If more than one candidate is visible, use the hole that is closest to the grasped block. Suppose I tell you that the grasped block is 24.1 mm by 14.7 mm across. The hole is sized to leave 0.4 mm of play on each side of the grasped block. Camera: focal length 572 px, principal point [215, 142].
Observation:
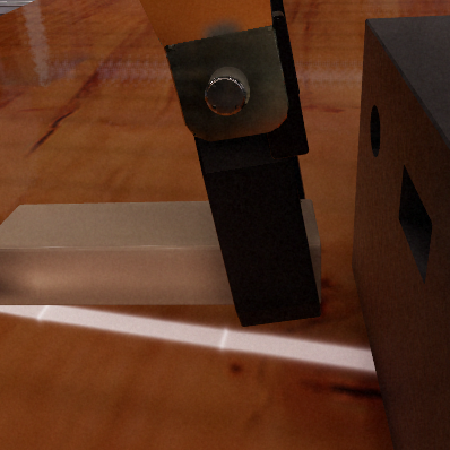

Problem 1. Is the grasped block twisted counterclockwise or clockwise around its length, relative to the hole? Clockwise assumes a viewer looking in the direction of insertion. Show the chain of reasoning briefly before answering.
Across its leading end, its midline runs from [316, 276] to [316, 219]
Matched to the hole, that would run from [316, 273] to [317, 222]
So it's rolled about 8° counterclockwise
Answer: Counterclockwise
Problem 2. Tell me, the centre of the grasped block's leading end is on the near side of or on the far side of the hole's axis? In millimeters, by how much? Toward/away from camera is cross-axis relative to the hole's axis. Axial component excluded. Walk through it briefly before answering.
Leading end at [316, 248], hole at [413, 220]
Gap along the axis ≈ 21.4 mm
Pushed straight in, it lands at [411, 247]
Its miss has a component of 3.9 px to the far side
Scale that way ≈ 1.11 px/mm
Offset = 3.9 / 1.11 = 3.5 mm
Answer: Far side, 3.5 mm
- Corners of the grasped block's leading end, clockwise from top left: [312, 198], [321, 245], [321, 306], [312, 251]
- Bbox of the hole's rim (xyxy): [398, 163, 432, 285]
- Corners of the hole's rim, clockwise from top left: [403, 163], [432, 224], [424, 285], [398, 218]
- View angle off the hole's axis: 76°
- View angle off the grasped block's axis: 86°
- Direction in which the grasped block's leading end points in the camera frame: [1.00, -0.03, -0.09]
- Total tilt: 0°
